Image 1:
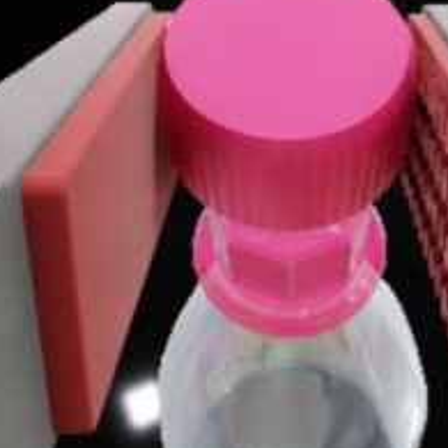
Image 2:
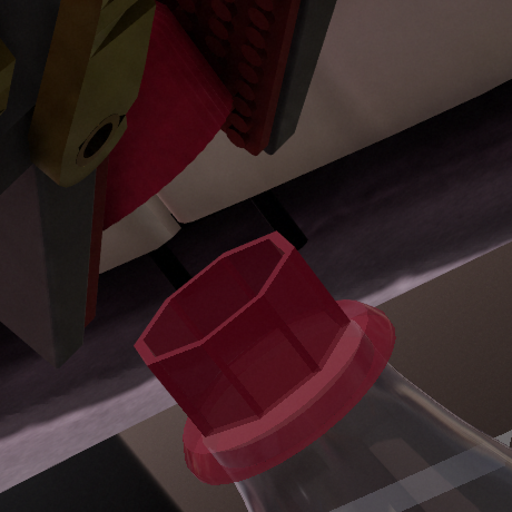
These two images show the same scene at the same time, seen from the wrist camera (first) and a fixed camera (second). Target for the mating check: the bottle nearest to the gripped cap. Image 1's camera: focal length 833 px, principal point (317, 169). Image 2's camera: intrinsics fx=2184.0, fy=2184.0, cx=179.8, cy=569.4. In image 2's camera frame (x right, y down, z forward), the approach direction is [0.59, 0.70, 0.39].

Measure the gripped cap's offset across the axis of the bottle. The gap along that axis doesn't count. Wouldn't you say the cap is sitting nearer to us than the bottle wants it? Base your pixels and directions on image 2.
Yes

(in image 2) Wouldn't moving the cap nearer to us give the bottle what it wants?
No
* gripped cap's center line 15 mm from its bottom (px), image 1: (287, 48)
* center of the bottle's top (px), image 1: (289, 190)
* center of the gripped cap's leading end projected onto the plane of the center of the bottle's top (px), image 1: (289, 211)
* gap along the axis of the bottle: 19.9 mm
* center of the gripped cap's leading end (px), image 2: (130, 172)
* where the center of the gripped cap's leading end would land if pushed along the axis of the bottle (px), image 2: (227, 296)
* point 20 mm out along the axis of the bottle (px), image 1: (287, 106)
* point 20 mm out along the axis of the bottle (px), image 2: (116, 173)
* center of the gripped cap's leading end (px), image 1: (287, 129)

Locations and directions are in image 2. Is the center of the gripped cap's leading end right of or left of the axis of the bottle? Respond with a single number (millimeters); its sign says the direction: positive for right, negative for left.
1.5
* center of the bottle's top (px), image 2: (212, 297)

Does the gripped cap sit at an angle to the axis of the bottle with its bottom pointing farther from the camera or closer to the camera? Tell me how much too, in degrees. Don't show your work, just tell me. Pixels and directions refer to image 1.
0 degrees
